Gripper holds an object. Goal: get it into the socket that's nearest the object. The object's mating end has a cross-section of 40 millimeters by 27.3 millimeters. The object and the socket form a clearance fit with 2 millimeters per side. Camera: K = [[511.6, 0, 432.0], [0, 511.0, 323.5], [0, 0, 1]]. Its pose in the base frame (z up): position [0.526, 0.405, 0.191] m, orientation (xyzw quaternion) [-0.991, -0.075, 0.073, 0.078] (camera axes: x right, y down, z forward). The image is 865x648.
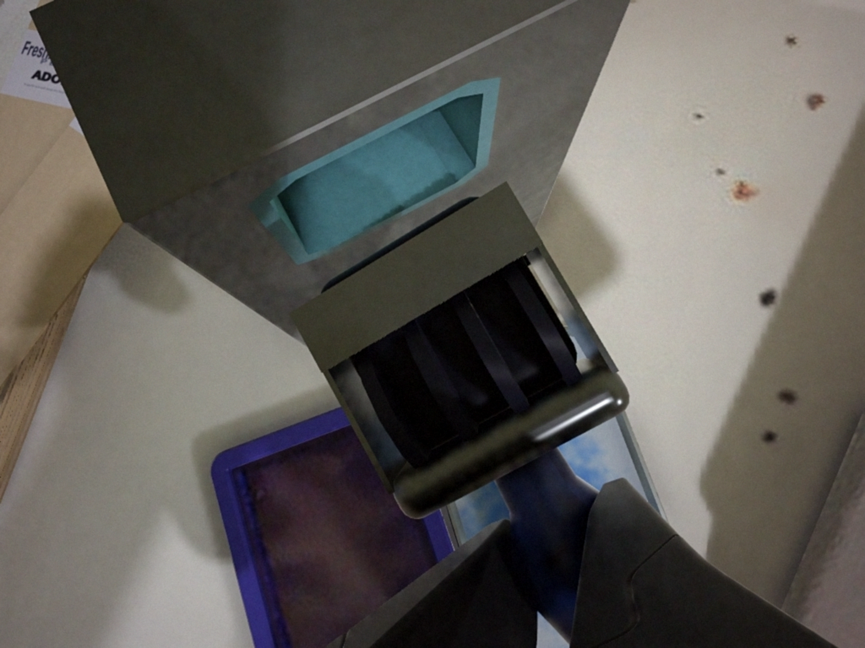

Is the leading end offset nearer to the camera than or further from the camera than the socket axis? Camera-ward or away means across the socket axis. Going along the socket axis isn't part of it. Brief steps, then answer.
Leading end at (400, 244), socket at (386, 182)
Gap along the axis ≈ 17.4 mm
Pushed straight in, it lands at (356, 168)
Its miss has a component of 28.1 px nearer to the camera
Scale that way ≈ 2.61 px/mm
Offset = 28.1 / 2.61 = 10.8 mm
=> Nearer

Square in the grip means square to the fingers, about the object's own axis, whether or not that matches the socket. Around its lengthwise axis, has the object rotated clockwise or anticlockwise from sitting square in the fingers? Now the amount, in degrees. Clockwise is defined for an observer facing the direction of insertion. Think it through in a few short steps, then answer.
Across its leading end, its midline runs from (325, 289) to (478, 196)
Square in the fingers, that would run from (336, 289) to (473, 192)
So it's rolled about 16° clockwise
=> 16° clockwise

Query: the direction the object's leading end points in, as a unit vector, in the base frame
[-0.61, 0.78, 0.13]

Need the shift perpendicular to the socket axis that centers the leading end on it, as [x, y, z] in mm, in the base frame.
[3.1, 2.5, -10.7]

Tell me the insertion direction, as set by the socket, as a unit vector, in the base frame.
[-0.62, 0.78, 0.00]

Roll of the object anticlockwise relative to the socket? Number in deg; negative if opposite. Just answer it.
12

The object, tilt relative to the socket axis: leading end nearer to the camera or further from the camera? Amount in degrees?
8° nearer

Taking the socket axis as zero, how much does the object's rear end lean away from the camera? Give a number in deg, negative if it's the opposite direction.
8

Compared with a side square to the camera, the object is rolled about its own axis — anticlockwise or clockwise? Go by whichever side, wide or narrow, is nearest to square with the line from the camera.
Anticlockwise
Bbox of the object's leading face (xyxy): [311, 186, 480, 292]
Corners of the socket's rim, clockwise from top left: (264, 195), (484, 84), (475, 172), (311, 258)
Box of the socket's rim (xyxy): [264, 84, 484, 258]
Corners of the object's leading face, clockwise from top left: (311, 286), (475, 186), (480, 206), (338, 292)
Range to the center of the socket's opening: 11.0 cm
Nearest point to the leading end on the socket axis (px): (427, 251)
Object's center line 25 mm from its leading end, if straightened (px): (470, 365)
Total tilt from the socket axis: 8°
